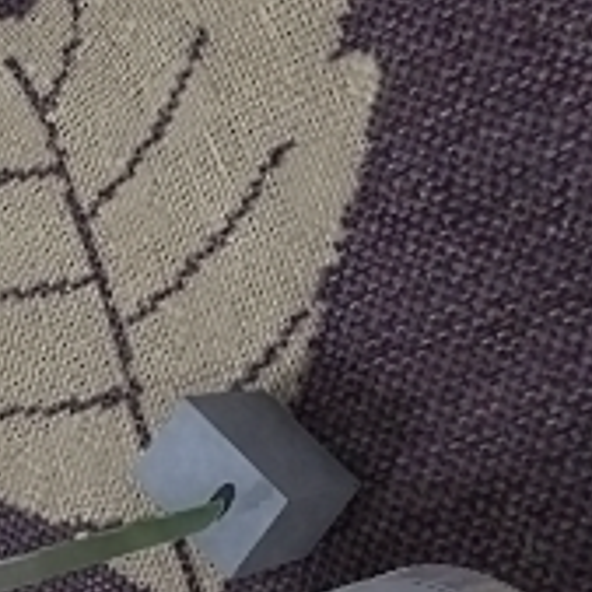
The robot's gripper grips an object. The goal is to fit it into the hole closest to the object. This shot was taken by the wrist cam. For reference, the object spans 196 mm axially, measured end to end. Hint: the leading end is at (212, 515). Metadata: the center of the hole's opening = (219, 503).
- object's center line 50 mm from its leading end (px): (77, 557)
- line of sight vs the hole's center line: 30 degrees
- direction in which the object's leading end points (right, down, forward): [0.58, 0.08, 0.81]
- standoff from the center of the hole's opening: 9.3 mm
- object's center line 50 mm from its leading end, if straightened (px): (73, 546)
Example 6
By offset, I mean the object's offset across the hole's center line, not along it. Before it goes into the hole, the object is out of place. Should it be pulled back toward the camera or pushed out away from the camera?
Pushed out
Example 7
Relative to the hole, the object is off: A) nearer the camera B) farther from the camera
A
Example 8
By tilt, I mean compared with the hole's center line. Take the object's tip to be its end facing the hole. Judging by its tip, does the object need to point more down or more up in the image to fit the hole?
down
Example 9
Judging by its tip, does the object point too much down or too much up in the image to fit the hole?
up
